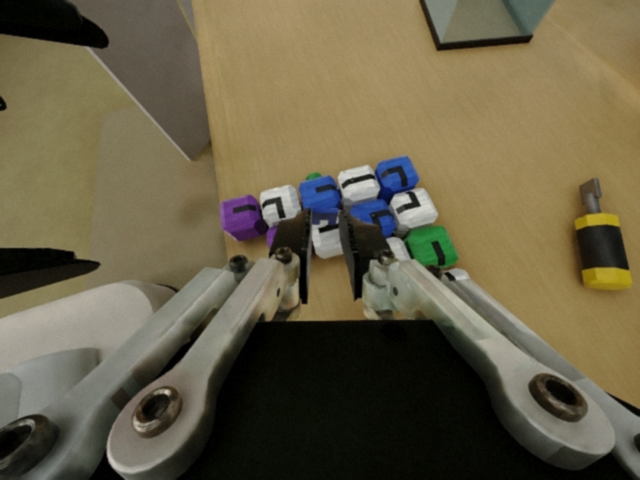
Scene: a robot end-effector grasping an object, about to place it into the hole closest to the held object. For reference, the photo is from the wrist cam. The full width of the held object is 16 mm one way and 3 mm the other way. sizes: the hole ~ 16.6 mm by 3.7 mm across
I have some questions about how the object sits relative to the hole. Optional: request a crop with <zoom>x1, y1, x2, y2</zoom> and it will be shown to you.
<zoom>260, 170, 360, 270</zoom>
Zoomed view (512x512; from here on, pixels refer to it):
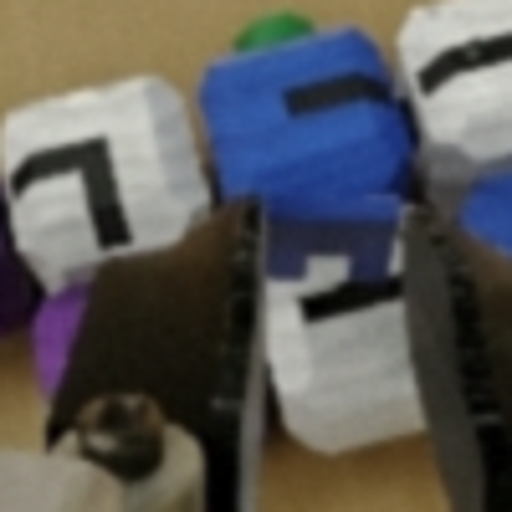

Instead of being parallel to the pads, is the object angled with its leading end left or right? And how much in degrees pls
0.1° left

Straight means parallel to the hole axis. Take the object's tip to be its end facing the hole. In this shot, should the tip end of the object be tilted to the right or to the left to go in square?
It should be tilted to the right.

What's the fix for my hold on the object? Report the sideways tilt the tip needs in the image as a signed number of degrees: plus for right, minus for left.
3.6°

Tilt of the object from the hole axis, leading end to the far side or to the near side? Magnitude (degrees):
2.7° to the far side

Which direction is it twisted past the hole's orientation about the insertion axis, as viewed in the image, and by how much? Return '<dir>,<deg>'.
clockwise,14.1
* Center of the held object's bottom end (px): (326, 277)
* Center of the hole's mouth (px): (361, 294)
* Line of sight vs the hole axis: 23.1°
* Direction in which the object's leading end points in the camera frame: [-0.01, 0.30, 0.95]
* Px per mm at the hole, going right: 7.3
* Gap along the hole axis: 5.1 mm
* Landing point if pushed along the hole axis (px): (328, 292)
